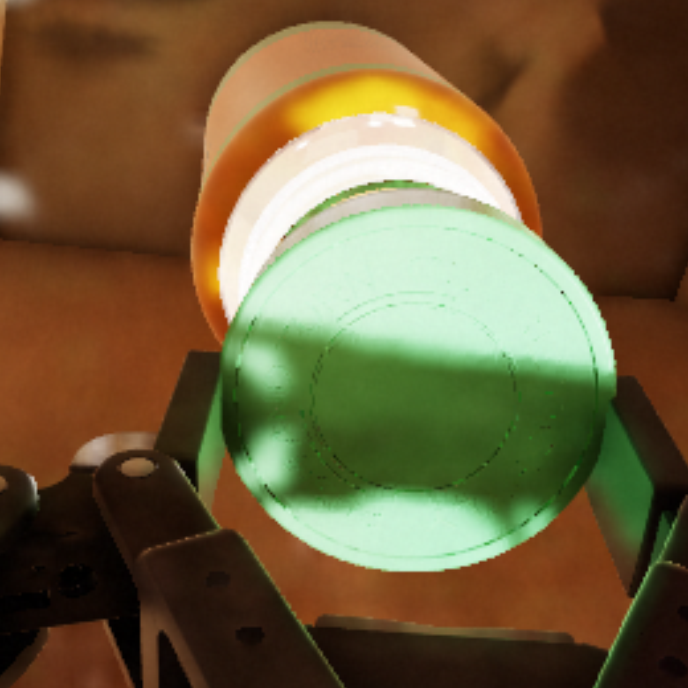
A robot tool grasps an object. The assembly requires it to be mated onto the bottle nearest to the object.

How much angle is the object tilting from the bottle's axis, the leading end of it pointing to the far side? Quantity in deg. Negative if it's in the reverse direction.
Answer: 7
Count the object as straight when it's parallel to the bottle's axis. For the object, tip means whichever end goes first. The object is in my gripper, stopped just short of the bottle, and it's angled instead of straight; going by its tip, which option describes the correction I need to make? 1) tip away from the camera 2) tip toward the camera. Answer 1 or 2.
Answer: 2
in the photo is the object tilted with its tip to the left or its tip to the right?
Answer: right
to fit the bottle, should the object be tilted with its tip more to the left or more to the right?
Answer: left
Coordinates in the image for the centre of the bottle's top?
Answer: [393, 319]
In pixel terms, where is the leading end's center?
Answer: [408, 363]
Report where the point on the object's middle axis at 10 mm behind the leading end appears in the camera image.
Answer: [411, 382]
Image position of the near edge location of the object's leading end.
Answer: [351, 198]
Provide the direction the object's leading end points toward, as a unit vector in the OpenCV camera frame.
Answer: [0.04, -0.32, 0.95]
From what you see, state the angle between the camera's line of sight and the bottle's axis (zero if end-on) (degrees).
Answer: 26 degrees
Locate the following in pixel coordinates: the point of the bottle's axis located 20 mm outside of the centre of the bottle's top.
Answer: [408, 361]
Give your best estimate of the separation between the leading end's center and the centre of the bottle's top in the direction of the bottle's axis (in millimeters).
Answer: 19.1 mm
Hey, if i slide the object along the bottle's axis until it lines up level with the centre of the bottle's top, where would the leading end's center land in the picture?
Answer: [394, 322]
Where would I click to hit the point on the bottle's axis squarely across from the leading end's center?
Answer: [407, 359]
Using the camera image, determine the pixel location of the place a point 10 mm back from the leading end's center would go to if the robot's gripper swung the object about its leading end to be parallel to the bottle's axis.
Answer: [417, 387]
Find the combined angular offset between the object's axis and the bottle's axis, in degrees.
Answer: 9 degrees
